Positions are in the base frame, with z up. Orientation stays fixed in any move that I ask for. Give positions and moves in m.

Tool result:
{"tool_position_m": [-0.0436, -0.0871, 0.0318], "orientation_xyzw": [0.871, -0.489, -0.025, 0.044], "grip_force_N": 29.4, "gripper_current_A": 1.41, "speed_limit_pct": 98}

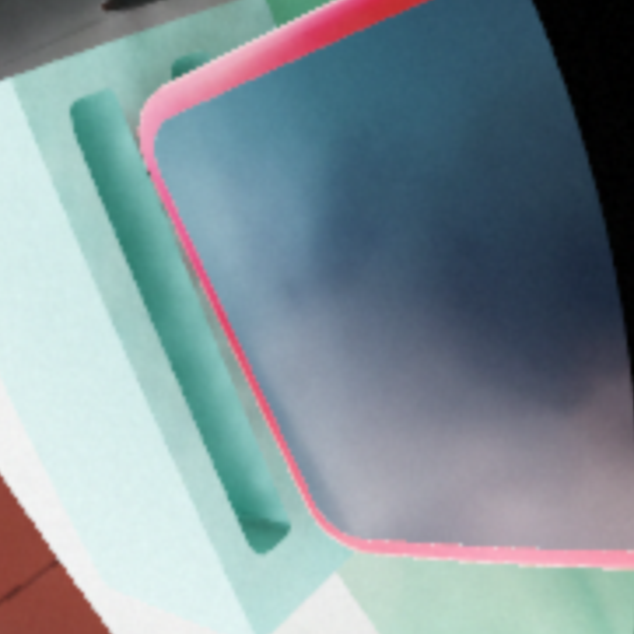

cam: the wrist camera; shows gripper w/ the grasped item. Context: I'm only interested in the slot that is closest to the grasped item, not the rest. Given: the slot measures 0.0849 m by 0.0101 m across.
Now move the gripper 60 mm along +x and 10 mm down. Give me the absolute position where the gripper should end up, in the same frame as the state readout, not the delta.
[0.0164, -0.0871, 0.0218]
